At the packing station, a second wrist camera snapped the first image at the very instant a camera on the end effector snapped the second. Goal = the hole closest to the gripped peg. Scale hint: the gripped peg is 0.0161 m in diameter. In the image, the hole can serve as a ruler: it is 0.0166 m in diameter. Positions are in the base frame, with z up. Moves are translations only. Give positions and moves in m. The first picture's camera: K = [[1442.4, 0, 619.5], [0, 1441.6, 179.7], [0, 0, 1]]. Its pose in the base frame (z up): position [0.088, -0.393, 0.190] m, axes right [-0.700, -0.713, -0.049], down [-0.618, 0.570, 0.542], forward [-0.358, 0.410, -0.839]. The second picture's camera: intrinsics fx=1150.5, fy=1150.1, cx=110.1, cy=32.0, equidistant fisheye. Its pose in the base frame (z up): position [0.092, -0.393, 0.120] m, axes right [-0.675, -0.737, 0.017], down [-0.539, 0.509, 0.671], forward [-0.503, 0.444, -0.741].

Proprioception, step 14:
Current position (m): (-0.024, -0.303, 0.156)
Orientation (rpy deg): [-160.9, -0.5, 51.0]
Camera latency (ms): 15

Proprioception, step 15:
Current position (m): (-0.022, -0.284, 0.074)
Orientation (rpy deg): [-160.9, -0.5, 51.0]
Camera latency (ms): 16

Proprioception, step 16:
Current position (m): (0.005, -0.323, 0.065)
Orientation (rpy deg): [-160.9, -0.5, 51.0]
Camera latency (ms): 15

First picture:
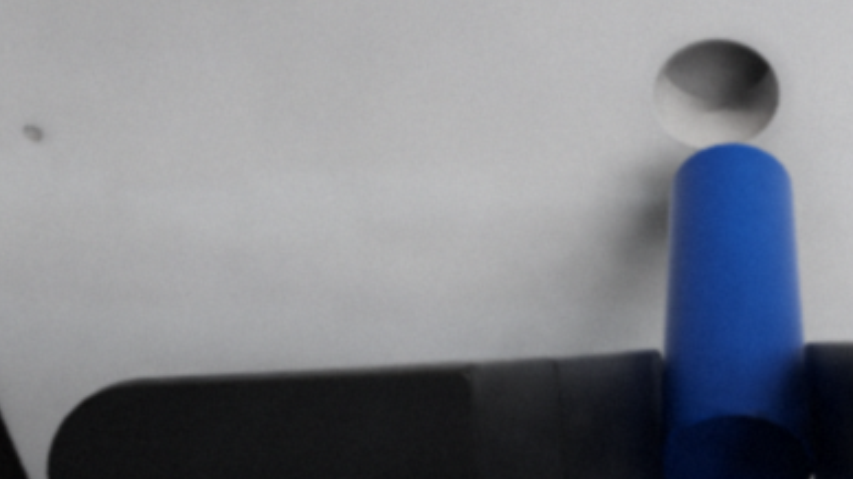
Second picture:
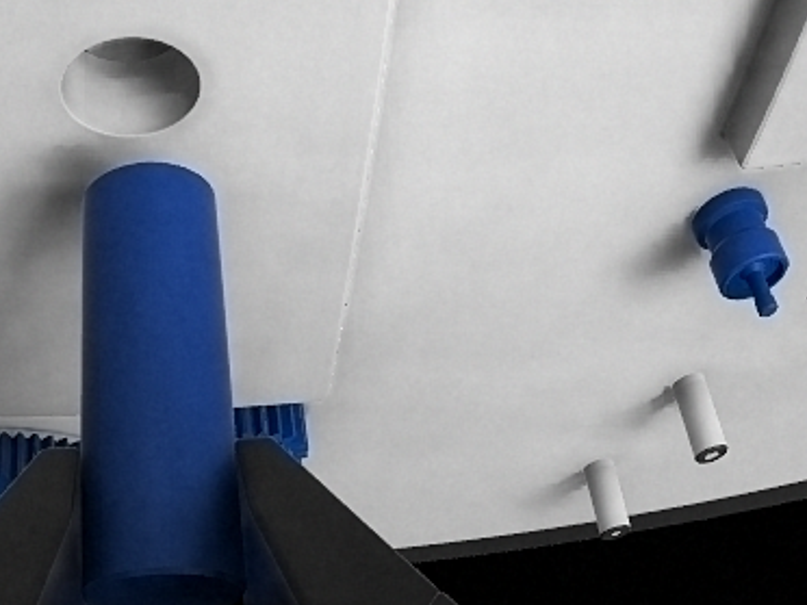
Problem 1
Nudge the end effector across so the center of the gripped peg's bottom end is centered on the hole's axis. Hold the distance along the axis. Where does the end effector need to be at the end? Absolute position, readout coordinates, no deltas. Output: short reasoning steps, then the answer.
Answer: Now at (0.005, -0.323, 0.065)
Move by (0.008, -0.004, 0.000)
x: 0.005 + 0.008 = 0.013
y: -0.323 - 0.004 = -0.327
z: 0.065 + 0.000 = 0.065
=> (0.013, -0.327, 0.065)
